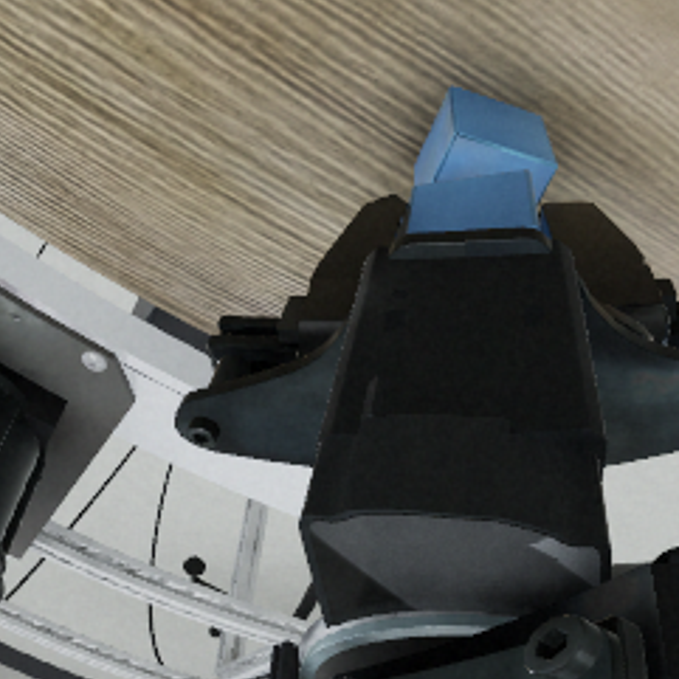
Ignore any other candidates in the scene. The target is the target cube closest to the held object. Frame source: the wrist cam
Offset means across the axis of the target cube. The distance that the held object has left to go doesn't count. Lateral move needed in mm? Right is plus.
2.6 mm

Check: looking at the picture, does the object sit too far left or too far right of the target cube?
Too far left

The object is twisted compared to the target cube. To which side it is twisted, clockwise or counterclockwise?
Counterclockwise

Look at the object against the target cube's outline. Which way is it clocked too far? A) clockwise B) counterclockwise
B

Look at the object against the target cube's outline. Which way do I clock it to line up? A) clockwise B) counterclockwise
A

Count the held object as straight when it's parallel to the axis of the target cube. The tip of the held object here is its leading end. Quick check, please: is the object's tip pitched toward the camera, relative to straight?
No

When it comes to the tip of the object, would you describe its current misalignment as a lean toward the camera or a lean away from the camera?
Away

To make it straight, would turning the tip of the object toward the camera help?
Yes
